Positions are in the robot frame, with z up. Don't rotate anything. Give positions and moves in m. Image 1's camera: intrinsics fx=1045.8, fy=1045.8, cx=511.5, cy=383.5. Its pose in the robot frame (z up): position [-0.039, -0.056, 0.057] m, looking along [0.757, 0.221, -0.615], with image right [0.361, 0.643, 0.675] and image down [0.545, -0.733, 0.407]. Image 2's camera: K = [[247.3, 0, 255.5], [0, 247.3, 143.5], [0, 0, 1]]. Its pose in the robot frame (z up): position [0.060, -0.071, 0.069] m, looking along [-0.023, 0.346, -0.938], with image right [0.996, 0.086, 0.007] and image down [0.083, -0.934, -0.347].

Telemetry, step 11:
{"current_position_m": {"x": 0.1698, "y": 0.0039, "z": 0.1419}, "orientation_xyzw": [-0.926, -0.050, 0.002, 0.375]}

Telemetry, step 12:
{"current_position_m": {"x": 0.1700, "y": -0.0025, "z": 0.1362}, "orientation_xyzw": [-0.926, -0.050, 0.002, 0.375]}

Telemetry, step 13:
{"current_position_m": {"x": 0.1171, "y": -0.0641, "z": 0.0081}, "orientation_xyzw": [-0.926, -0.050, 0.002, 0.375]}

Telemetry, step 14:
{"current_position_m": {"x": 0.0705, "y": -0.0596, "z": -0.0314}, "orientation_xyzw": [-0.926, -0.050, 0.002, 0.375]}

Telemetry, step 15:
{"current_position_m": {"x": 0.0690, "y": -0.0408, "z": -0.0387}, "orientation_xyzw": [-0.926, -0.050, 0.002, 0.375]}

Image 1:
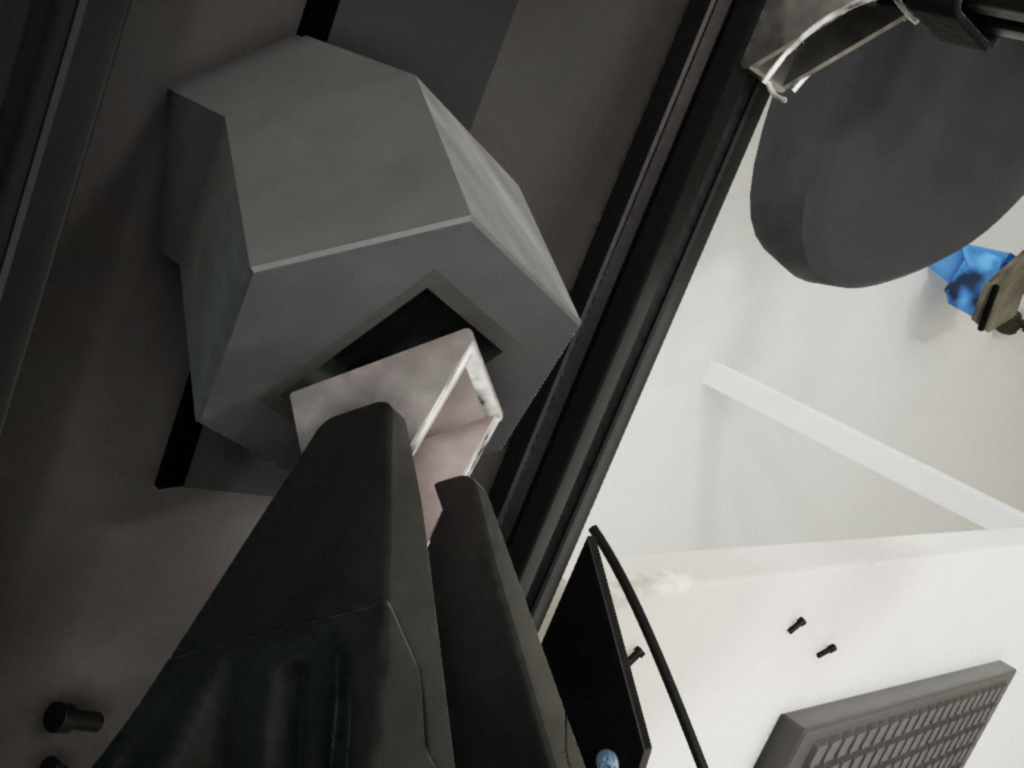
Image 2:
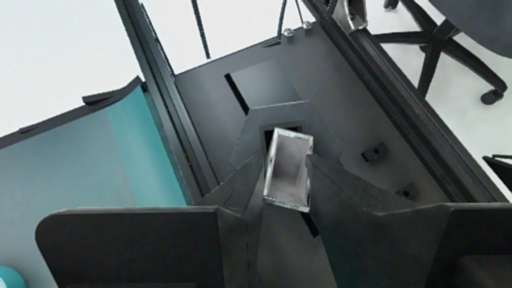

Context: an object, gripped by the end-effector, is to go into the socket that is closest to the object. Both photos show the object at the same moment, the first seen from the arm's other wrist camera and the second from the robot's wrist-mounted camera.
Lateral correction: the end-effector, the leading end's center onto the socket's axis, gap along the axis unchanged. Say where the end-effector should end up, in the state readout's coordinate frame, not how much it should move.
{"x": 0.0690, "y": -0.0406, "z": -0.0386}
